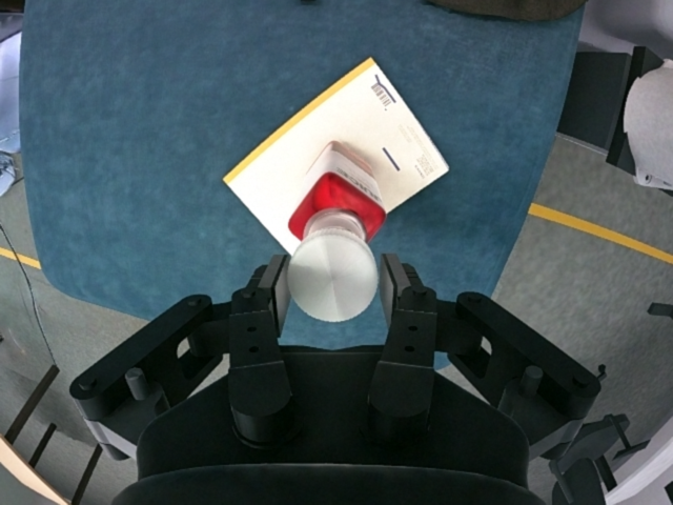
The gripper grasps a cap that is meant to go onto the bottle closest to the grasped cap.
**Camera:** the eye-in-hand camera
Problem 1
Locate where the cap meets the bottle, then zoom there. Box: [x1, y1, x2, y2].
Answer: [260, 160, 430, 330]
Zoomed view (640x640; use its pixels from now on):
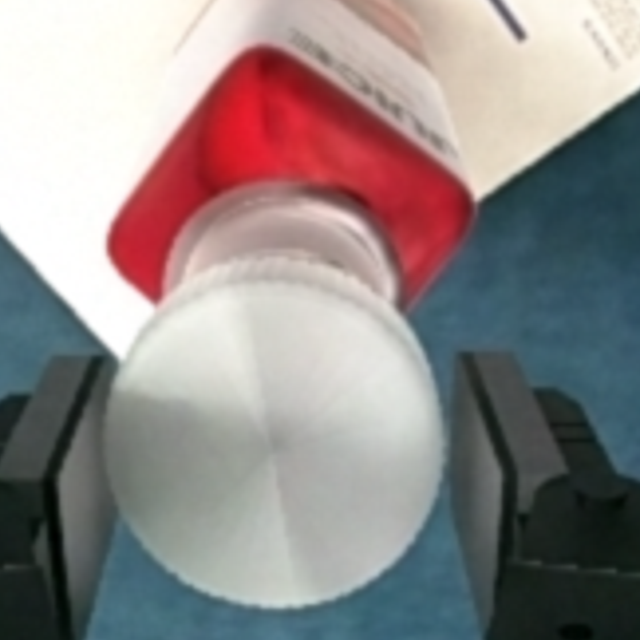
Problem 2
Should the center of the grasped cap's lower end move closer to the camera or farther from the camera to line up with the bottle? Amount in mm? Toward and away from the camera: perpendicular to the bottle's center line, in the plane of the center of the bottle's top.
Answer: 8.6 mm farther
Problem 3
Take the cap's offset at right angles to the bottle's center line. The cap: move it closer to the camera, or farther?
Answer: Farther
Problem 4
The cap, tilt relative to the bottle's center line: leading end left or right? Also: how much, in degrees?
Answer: 0.6° right
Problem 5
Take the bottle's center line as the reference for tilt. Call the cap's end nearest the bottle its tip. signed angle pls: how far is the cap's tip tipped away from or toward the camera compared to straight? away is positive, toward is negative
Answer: +15.7°
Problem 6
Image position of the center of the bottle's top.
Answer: (282,350)
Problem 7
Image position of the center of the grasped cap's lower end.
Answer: (277,410)
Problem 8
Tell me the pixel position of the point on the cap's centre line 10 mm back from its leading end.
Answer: (275,432)
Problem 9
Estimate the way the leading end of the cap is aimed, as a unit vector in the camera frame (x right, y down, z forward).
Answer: [0.01, -0.22, 0.98]
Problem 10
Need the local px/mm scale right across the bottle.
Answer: 6.5
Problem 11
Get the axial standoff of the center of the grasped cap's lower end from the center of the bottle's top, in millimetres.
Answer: 32.1
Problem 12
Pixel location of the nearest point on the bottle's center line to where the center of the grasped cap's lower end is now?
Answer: (278,466)
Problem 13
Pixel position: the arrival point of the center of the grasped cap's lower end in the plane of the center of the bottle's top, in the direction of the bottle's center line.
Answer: (281,300)
